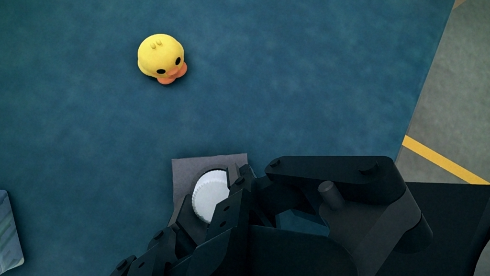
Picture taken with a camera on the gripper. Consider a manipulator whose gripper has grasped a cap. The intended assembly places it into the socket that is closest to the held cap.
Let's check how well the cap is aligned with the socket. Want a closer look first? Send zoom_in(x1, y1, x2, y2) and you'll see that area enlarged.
zoom_in(170, 130, 270, 230)
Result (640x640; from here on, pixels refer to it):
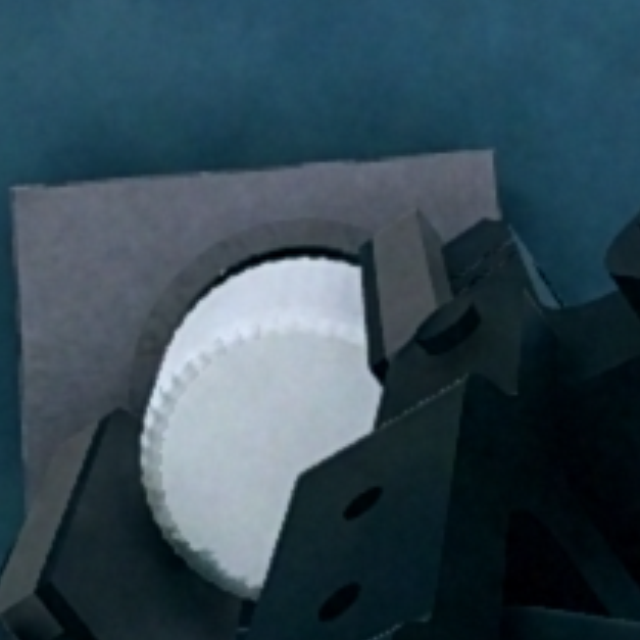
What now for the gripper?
Swing the cap's rear end 2.4° right and 16.8° toward the top of the picture, pivoting on its leading end. Then guide it straight in.
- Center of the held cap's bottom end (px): (306, 398)
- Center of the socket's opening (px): (304, 391)
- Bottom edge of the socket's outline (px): (301, 542)
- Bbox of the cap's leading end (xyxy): [158, 256, 452, 536]
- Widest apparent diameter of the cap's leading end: 294 px
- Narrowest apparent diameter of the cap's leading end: 279 px
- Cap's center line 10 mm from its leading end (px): (302, 435)
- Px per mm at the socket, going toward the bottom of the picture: 9.7
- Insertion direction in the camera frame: [-0.11, 0.14, 0.98]
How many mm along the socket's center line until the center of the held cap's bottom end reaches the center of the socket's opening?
Can't tell exactly from nearly end-on: about 0 to 11 mm. A look from the side would help.
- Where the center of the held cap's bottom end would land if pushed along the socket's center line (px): (305, 395)
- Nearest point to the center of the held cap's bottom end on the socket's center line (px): (304, 394)
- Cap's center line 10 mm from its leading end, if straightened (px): (307, 405)
